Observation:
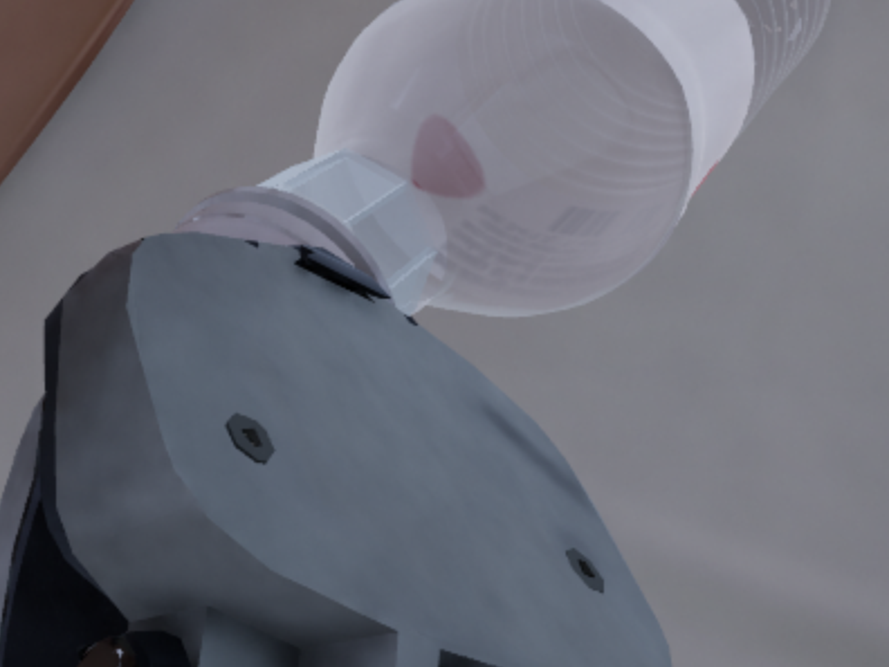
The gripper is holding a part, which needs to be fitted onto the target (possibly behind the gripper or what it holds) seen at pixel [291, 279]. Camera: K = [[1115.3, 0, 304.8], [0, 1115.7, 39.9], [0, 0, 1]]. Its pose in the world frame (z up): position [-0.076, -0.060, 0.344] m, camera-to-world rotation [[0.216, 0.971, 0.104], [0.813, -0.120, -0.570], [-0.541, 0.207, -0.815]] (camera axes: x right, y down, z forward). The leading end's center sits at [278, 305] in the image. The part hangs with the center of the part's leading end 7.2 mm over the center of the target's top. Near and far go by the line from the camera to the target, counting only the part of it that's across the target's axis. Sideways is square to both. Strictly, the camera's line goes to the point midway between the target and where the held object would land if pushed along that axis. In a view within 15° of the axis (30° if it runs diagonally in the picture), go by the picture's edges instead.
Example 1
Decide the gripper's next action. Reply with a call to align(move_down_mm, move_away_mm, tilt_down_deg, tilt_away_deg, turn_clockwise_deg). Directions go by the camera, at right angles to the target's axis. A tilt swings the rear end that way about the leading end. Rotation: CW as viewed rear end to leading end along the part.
align(-1.9, 2.1, -8, 1, 0)
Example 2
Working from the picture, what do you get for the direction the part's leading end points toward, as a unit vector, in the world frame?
[-0.11, -0.08, -0.99]
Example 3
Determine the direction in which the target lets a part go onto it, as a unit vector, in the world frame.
[0.00, 0.00, -1.00]
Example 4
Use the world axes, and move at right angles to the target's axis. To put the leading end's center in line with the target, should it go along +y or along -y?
-y
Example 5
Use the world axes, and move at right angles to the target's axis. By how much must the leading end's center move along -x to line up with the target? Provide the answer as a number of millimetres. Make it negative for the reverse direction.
+0.7
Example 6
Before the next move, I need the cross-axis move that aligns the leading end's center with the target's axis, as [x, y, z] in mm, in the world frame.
[-0.7, -2.8, 0.0]
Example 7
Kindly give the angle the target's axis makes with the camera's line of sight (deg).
41.7°
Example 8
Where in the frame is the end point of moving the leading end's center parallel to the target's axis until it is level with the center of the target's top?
[308, 284]
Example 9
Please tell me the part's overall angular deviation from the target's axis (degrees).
7.7°
